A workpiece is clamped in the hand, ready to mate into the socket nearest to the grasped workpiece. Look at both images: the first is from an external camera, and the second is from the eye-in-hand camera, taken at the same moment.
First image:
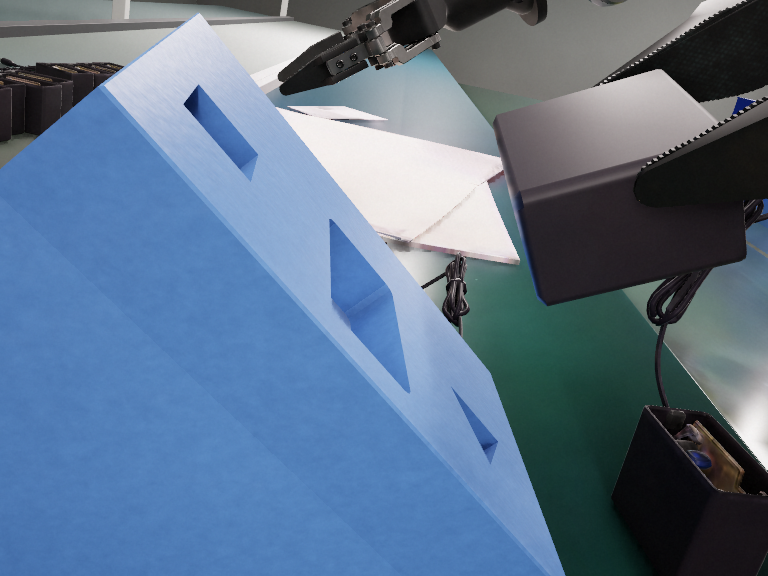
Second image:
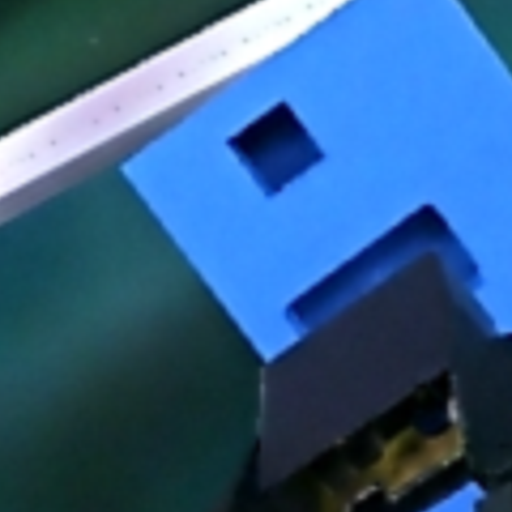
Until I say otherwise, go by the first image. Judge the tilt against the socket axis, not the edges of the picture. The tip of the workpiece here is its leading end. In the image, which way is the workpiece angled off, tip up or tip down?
Tip up
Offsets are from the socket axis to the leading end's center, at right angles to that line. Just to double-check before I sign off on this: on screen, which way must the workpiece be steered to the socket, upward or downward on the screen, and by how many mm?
Upward, 1.3 mm
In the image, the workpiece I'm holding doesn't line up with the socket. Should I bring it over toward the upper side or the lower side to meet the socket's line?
upper
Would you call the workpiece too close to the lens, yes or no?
Yes
